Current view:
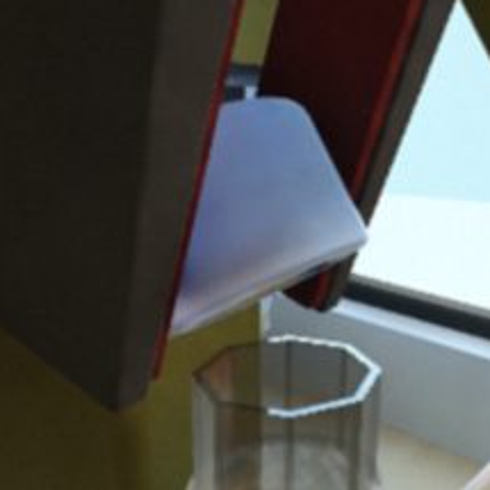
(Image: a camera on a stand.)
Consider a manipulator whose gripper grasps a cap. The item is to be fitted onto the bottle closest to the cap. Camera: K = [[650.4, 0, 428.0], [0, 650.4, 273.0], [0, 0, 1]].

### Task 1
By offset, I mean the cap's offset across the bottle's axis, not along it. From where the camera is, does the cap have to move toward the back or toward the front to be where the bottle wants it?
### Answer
front
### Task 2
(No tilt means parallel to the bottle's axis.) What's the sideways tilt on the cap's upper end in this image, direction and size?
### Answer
Left, 26°
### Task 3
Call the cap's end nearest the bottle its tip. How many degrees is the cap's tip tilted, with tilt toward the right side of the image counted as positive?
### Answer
26°
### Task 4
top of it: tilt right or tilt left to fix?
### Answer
right
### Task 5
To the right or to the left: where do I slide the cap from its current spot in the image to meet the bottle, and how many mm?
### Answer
To the right, 2.8 mm
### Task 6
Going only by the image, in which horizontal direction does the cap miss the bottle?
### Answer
Leftward
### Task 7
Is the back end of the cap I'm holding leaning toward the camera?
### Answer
No.
